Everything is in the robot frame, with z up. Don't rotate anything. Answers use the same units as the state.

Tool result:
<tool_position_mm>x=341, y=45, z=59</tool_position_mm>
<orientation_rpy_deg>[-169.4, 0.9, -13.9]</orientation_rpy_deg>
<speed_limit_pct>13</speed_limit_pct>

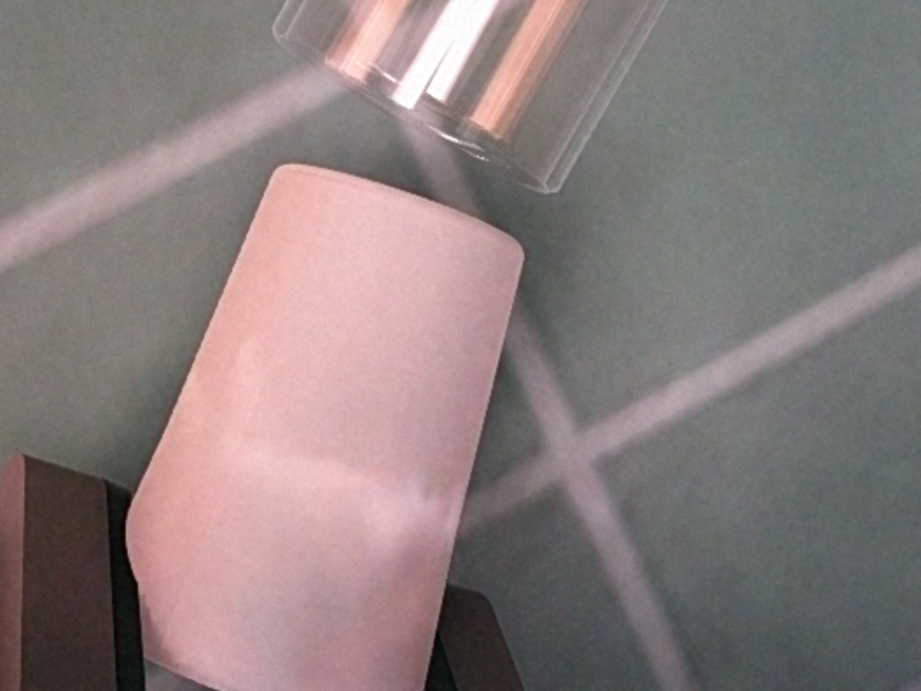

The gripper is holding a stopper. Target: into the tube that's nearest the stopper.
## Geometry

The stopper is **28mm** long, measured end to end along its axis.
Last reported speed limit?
13%
